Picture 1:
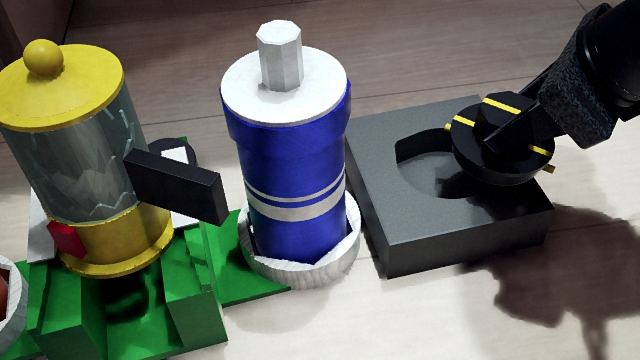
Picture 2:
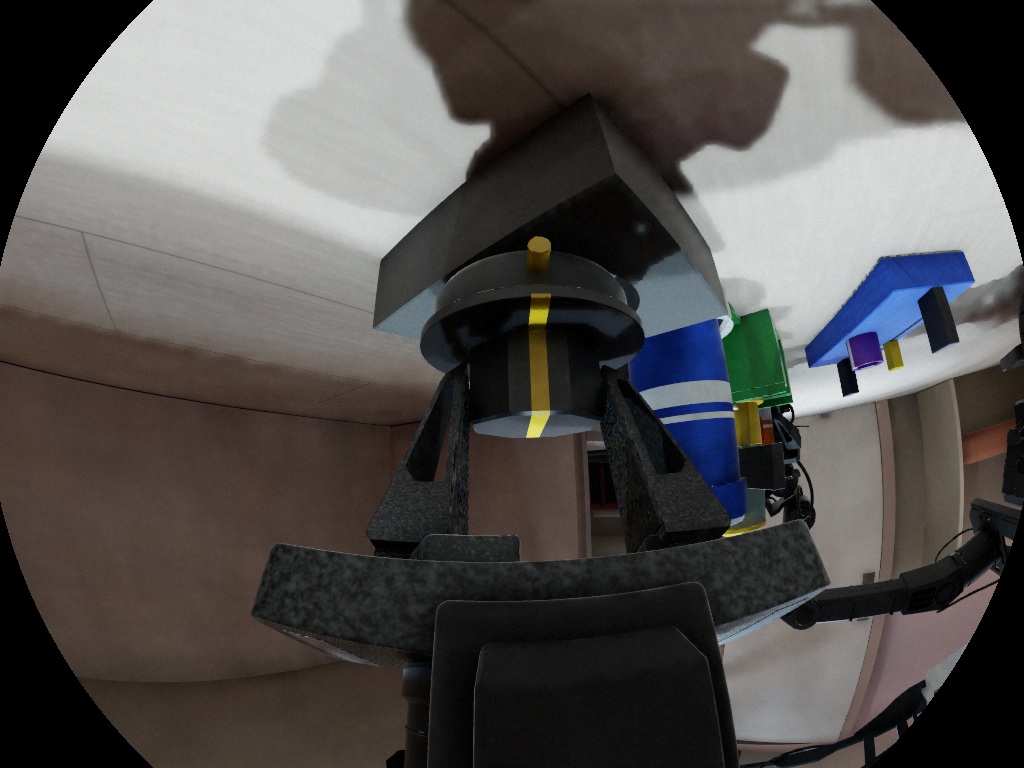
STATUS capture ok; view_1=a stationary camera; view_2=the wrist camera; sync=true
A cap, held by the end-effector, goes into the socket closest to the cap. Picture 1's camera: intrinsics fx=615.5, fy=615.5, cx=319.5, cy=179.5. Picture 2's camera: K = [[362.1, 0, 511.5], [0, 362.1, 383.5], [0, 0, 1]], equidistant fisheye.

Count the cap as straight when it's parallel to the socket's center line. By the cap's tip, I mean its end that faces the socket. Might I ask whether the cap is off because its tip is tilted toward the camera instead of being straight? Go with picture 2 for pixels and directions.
No
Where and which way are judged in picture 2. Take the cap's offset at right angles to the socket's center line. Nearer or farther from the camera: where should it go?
farther
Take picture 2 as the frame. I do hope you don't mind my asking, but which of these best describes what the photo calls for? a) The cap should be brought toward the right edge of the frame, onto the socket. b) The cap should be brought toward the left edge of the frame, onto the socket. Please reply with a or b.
a
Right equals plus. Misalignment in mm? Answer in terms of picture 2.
-9.8 mm
